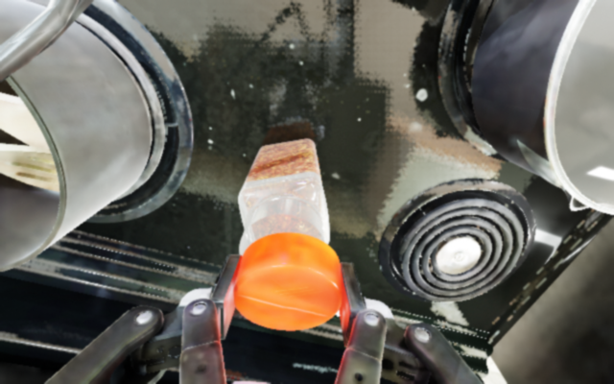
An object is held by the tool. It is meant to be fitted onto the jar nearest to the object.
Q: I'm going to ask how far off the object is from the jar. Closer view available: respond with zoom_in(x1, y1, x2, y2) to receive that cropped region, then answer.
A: zoom_in(170, 140, 370, 340)
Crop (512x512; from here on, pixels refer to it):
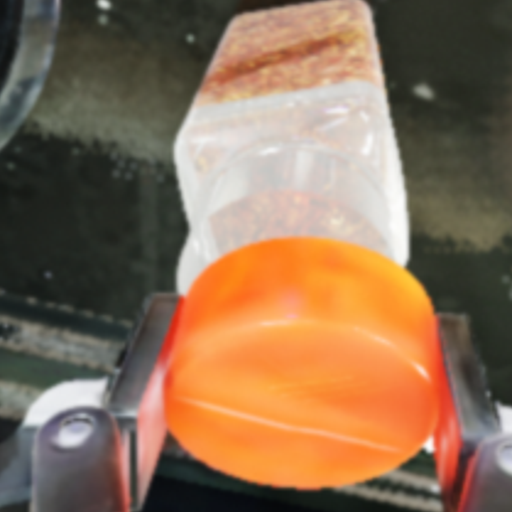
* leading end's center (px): [308, 326]
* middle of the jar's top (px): [288, 287]
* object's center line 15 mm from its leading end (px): [303, 386]
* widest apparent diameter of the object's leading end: 252 px
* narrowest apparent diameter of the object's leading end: 166 px
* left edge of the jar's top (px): [176, 280]
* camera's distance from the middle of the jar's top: 16.4 cm
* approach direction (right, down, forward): [-0.02, -0.42, 0.91]
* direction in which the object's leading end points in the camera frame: [0.01, -0.58, 0.82]
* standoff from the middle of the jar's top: 7.8 mm
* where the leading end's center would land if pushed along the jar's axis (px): [309, 304]
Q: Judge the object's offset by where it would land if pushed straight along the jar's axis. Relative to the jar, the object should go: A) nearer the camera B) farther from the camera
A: A
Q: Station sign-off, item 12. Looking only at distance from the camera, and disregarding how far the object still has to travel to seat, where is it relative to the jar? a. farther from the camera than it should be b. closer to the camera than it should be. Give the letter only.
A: a
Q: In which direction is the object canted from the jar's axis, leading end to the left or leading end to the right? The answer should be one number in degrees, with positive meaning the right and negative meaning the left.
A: 0.9
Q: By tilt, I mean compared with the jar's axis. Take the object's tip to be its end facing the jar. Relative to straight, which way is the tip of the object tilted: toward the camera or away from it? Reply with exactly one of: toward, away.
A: toward
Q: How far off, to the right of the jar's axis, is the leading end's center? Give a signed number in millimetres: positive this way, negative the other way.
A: 5.1
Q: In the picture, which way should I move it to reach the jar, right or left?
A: left
